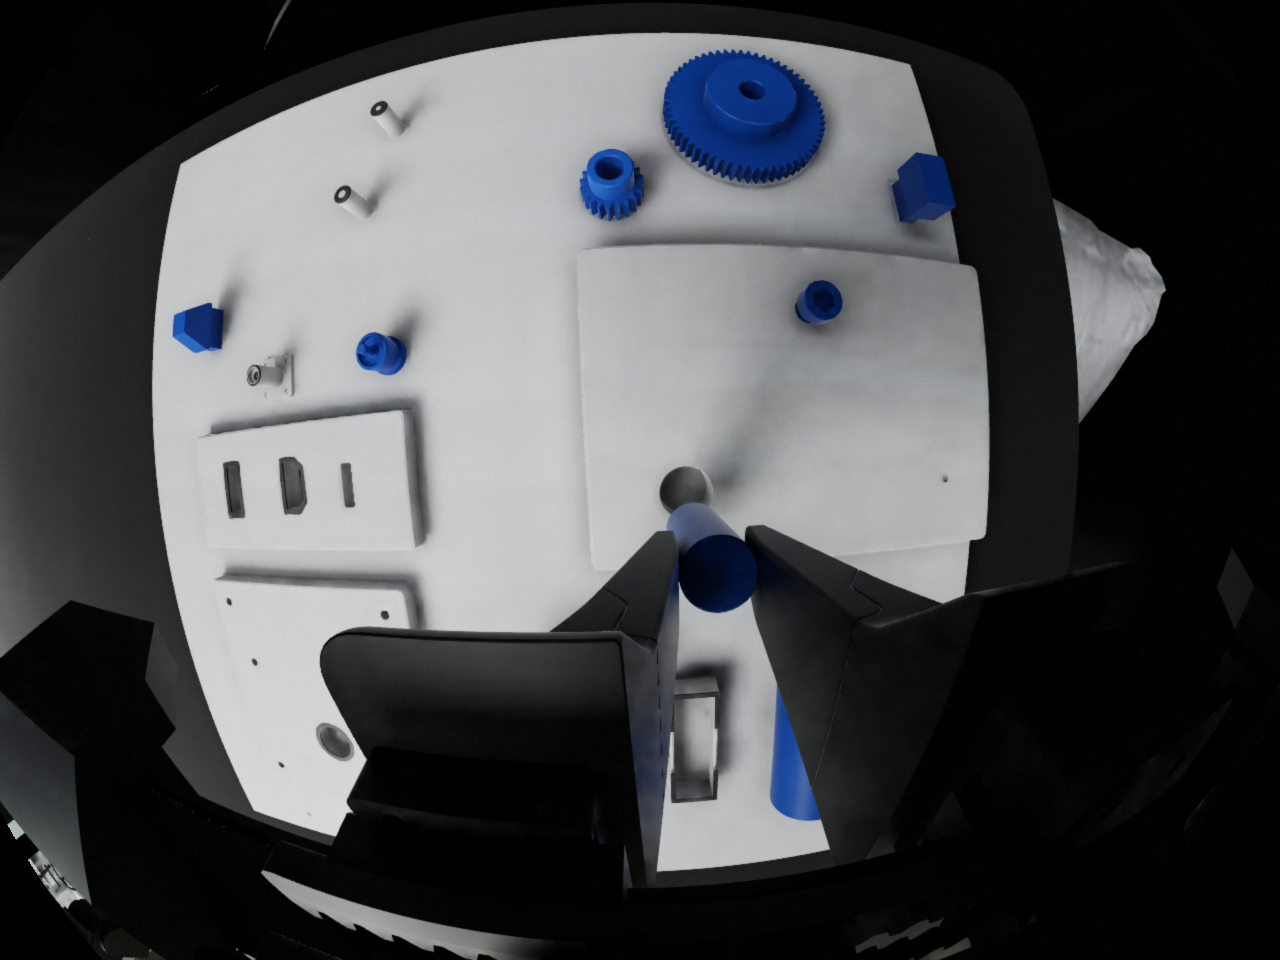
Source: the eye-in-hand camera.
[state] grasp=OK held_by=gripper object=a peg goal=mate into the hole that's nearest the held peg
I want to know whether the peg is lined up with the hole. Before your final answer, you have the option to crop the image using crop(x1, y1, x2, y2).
crop(570, 420, 780, 630)
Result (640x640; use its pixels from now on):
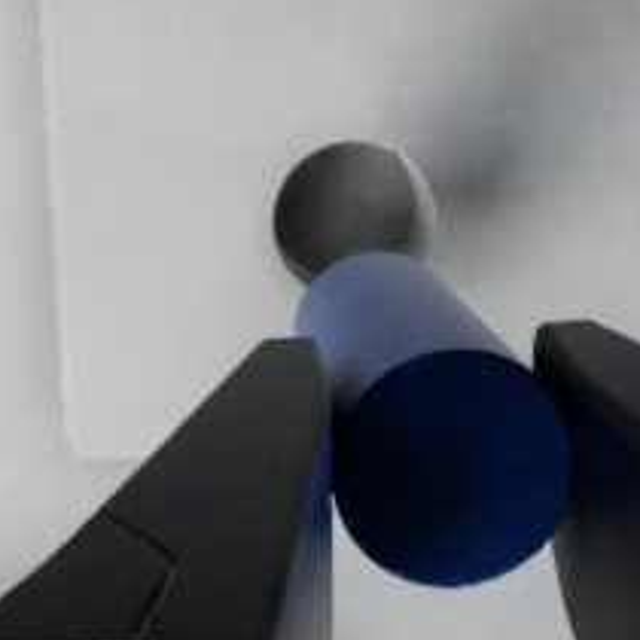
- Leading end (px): [376, 334]
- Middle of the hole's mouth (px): [354, 221]
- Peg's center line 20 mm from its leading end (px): [401, 377]
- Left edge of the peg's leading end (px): [292, 334]
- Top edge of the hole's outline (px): [355, 140]
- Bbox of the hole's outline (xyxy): [275, 140, 433, 300]
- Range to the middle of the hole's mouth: 15.8 cm
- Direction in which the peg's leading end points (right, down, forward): [0.00, -0.08, 1.00]
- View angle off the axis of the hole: 10 deg

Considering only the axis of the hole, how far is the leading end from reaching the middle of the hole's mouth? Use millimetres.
Can't tell exactly when looking along the axis: roughly 1 to 18 mm. A look from the side would help.
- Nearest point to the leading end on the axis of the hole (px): [368, 240]
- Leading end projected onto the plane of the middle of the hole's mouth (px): [362, 307]

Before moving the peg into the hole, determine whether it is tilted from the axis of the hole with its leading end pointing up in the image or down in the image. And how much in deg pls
2 deg down

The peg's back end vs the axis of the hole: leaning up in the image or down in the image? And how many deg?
2 deg up

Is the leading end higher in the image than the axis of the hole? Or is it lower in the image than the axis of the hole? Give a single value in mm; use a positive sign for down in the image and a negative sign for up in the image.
9.1

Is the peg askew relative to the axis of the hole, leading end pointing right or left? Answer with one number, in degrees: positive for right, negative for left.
0
